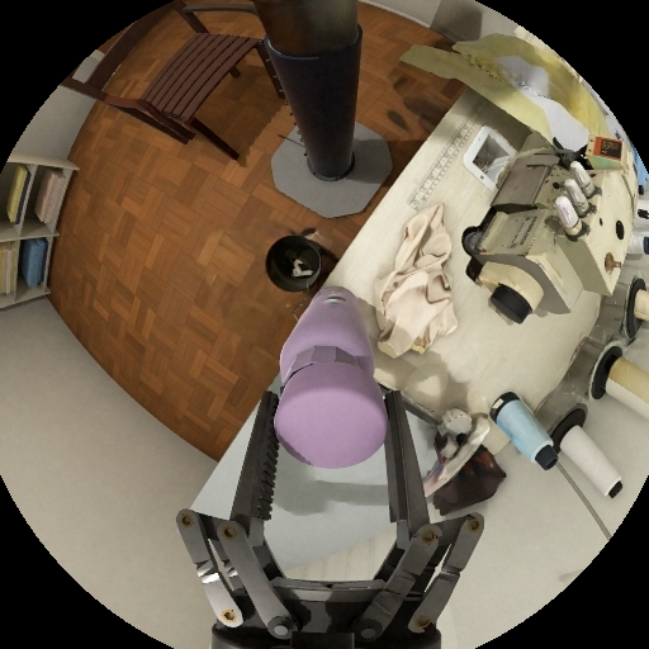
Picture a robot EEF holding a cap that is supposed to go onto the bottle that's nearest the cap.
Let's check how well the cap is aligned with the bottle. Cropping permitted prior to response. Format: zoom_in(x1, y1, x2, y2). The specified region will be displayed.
zoom_in(230, 300, 420, 490)
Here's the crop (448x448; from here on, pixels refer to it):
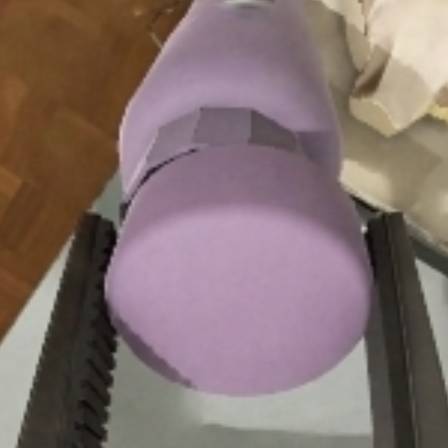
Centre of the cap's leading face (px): (242, 243)
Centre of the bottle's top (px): (219, 234)
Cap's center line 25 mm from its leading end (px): (239, 318)
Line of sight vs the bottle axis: 33.8 degrees
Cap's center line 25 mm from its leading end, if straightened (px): (237, 311)
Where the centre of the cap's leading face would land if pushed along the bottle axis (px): (243, 235)
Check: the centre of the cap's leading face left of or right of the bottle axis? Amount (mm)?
Right, 6 mm
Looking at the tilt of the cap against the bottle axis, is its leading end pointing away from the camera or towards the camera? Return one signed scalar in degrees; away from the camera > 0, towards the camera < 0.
-4.0
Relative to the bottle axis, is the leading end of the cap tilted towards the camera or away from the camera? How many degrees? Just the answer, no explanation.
Towards, 4.0 degrees
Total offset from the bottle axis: 6 mm
